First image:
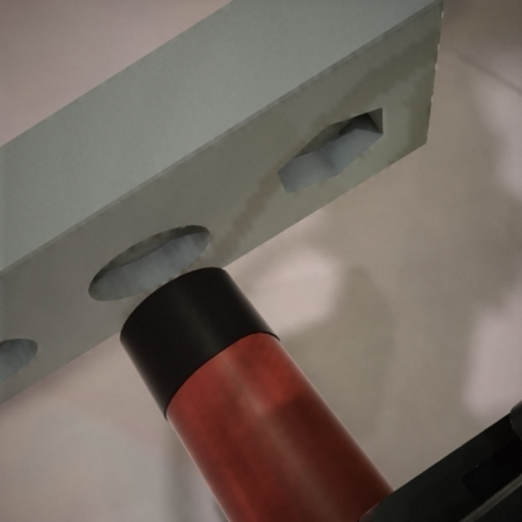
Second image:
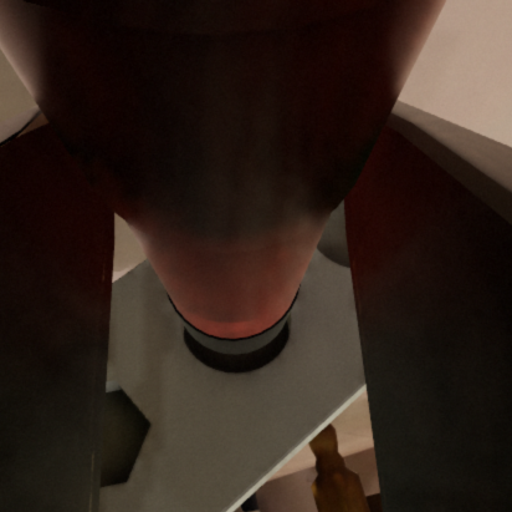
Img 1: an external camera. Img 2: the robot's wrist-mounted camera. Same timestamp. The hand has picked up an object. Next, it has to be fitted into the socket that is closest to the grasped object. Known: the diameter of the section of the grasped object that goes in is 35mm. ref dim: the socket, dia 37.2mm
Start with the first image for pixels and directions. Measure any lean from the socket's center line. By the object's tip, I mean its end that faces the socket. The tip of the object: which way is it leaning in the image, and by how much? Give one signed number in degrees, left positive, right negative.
5°

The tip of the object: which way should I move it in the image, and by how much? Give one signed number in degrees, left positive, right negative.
-5°

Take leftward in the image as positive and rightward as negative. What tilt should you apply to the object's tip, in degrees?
-5°

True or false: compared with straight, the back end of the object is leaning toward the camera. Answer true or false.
true

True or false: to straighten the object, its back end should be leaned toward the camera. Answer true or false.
false

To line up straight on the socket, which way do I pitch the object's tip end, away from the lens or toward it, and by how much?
Toward the lens, 9°
